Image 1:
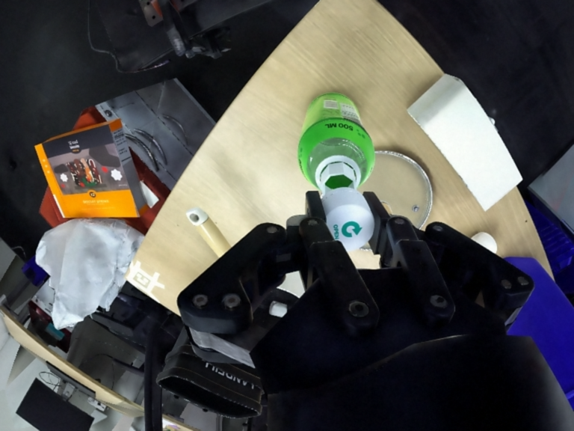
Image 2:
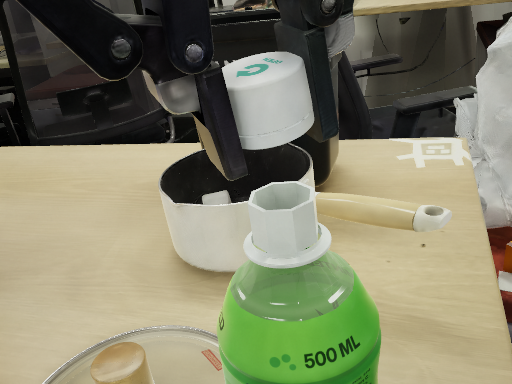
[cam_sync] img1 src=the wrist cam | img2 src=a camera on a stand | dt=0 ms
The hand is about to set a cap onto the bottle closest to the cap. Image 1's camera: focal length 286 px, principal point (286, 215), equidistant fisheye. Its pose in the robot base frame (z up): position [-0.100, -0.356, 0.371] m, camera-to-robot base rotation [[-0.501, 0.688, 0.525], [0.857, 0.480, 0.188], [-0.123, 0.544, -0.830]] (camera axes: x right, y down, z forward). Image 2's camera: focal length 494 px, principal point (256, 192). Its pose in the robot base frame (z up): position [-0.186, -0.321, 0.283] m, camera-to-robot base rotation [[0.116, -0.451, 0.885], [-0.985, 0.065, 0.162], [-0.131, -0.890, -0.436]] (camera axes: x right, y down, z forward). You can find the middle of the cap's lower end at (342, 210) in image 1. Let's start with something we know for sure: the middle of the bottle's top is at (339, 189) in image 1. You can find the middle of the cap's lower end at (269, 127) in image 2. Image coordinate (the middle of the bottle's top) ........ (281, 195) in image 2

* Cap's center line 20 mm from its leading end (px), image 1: (348, 229)
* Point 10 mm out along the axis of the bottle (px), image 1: (339, 196)
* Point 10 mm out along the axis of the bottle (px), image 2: (277, 169)
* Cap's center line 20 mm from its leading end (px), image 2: (256, 70)
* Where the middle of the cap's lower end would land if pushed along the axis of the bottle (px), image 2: (278, 196)
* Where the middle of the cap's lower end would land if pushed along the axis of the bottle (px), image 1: (340, 189)
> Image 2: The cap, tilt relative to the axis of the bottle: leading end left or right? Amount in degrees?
Right, 5 degrees
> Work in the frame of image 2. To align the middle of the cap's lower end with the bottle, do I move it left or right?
Right
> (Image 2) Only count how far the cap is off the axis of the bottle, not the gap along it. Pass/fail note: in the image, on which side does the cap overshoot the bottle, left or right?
Left
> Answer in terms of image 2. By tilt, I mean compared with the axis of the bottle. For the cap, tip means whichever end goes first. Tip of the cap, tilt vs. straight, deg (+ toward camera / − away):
-6°
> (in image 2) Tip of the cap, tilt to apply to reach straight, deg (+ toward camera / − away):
6°
